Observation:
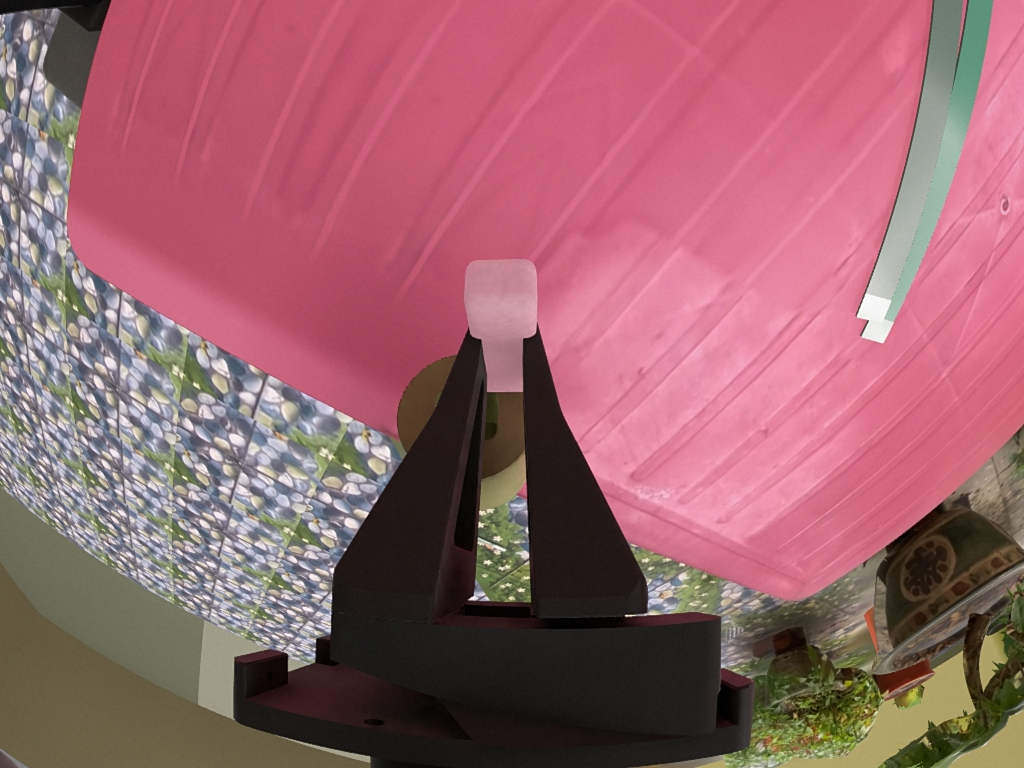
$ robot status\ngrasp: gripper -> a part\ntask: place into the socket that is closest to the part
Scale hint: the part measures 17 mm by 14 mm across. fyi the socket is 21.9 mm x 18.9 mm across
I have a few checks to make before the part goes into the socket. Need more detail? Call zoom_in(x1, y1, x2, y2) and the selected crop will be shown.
zoom_in(370, 230, 630, 490)
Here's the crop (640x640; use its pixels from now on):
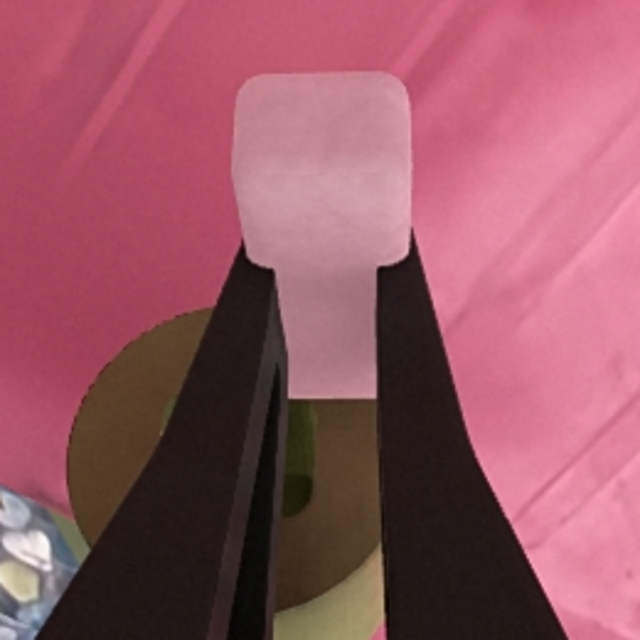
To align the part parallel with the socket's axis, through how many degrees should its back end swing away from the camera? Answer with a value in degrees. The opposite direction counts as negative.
+1
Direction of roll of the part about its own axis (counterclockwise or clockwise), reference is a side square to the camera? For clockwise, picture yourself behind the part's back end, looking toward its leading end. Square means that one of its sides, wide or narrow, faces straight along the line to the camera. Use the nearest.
clockwise
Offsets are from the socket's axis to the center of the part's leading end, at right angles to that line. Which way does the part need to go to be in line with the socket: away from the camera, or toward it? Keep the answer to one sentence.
It needs to go toward the camera.
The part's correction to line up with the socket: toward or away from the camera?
Toward
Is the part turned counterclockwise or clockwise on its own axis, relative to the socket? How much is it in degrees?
2 degrees counterclockwise
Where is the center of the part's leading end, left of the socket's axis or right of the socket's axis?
right
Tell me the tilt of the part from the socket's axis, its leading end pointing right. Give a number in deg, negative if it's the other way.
+1
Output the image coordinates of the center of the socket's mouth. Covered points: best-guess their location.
[236, 452]
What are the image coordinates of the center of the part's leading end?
[338, 357]
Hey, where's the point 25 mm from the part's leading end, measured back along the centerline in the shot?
[330, 256]
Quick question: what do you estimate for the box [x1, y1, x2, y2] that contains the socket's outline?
[155, 389, 316, 517]
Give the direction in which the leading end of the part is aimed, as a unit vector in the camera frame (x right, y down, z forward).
[0.03, 0.43, 0.90]
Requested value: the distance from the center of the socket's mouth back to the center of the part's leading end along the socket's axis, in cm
1.48
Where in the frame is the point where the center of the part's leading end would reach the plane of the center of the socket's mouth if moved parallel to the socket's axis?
[339, 406]
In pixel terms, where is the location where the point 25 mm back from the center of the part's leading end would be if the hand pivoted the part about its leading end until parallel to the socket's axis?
[335, 251]
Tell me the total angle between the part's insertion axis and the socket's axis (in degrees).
2
